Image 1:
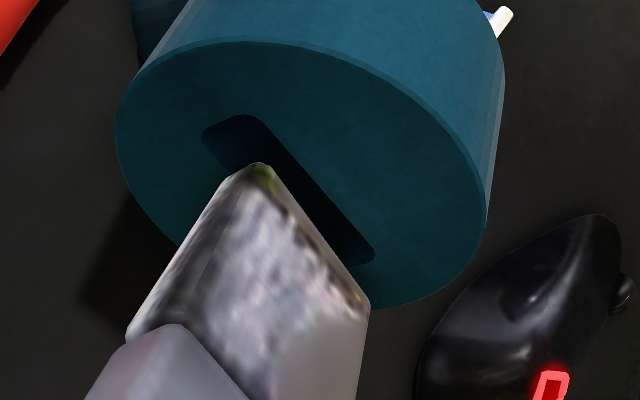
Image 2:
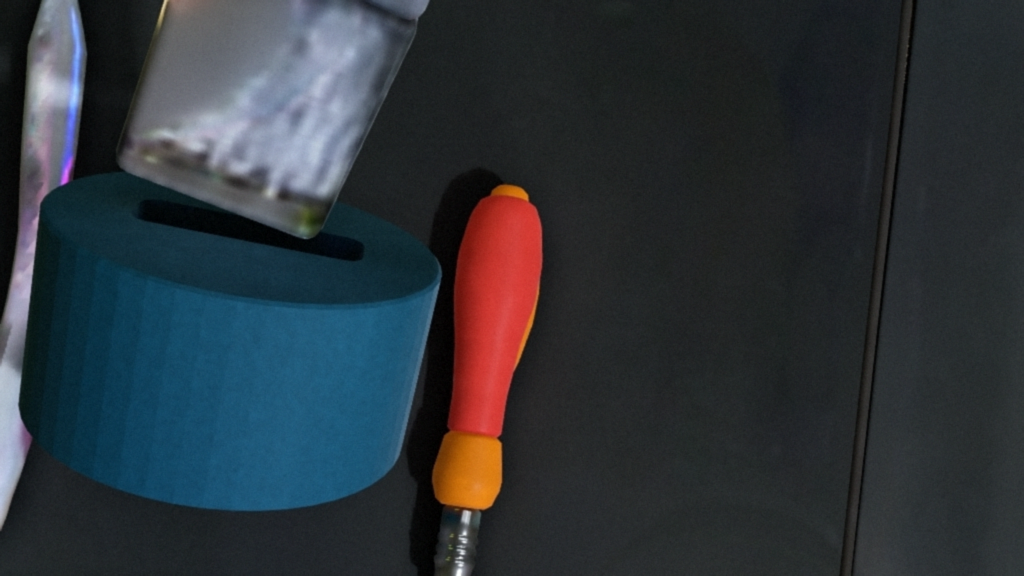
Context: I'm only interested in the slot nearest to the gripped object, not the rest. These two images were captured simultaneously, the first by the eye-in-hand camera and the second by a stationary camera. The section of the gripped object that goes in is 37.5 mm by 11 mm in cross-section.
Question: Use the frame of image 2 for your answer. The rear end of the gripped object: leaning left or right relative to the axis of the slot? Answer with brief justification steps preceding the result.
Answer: Leading end at (218, 197)
30 mm back along its center line: (275, 53)
If it were straight, that would be at (245, 30)
The difference has a component of 33.9 px right
At about 6.19 px/mm, that's 33.9 / 6.19 = 5.5 mm
Its rear end leans asin(5.5 / 30) = 11° that way, so its leading end points left
Answer: Right
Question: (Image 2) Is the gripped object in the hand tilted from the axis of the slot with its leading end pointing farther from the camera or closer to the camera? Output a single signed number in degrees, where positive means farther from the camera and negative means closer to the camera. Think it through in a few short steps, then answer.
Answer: If it were straight, the gripped object would be seen about 74° from end-on
It's seen about 59° from end-on
Its rear end leans 74 - 59 = 15° closer to the camera, so its leading end points farther from the camera
Answer: 15
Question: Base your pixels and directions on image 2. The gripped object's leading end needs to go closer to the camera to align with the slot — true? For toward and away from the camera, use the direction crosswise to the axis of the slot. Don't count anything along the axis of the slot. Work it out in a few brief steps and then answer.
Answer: Image 2: leading end at (218, 197), slot at (252, 229)
Image 1: leading end at (301, 242), slot at (292, 199)
Let g be the gap along the axis, d the offset away from image 2's camera, and s the offset to the right in image 2
s ≈ -6.7 mm
In image 2 it looks 4.6 mm out along the axis: 0.96 g + 0.3 d + 0.01 s = 4.6
In image 1 it looks 4.6 mm across the axis (right is positive): -0.53 d - 0.85 s = 4.6
Solving: g = 4.2 mm, d = 2.1 mm
Answer: Yes
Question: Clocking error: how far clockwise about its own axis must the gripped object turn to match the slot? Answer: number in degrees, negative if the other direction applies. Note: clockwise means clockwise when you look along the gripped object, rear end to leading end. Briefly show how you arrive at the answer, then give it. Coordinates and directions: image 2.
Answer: Across its leading end, its midline runs from (118, 158) to (313, 234)
Matched to the slot, that would run from (118, 157) to (312, 235)
So it's rolled about 1° counterclockwise
Answer: 1
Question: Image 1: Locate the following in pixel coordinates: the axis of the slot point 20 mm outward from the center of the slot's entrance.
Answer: (258, 285)
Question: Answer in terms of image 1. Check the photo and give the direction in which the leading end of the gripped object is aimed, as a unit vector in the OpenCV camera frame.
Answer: [0.17, -0.48, 0.86]
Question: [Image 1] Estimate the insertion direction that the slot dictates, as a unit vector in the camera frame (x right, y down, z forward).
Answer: [0.26, -0.72, 0.65]
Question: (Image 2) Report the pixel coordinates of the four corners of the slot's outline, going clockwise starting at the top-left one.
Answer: (144, 196), (365, 240), (363, 263), (126, 217)
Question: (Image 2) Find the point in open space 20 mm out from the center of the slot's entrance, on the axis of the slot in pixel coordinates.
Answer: (270, 121)
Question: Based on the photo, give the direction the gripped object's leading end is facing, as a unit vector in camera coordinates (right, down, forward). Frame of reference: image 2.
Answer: [-0.45, 0.75, 0.48]
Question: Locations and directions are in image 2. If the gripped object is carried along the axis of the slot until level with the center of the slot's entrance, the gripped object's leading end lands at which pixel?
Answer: (214, 219)
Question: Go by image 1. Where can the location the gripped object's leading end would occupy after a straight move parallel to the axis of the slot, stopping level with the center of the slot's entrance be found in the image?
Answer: (308, 225)
